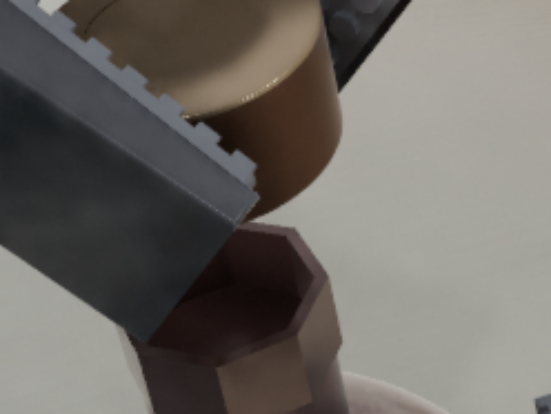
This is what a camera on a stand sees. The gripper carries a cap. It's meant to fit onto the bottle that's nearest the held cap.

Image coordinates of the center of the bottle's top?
[217, 290]
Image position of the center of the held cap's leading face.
[201, 145]
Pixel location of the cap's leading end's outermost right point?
[341, 110]
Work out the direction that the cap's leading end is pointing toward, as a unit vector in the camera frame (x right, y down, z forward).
[0.21, 0.80, 0.56]
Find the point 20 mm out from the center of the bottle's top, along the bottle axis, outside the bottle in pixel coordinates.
[180, 145]
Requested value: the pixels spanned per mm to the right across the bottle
9.3
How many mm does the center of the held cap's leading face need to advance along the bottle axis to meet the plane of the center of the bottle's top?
20.1 mm
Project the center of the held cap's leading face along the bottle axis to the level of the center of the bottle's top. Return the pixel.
[238, 291]
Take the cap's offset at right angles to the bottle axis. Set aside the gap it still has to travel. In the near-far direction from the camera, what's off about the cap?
It's too near the camera.
